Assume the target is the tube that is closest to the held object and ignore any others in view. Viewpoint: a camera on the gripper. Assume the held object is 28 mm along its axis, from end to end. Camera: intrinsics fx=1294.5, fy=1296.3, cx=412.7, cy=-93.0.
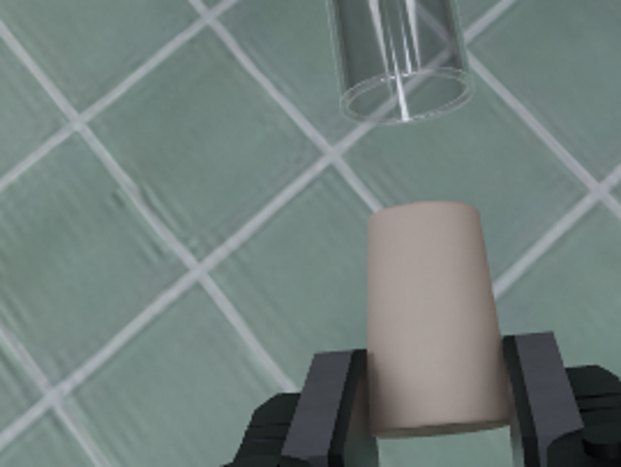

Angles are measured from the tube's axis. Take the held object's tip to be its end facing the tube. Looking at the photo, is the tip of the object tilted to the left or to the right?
To the right.
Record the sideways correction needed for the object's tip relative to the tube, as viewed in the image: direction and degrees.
Left, 5°
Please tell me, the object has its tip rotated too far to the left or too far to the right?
Too far to the right.
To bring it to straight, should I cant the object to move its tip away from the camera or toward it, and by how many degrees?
Tip away from the camera, 3°
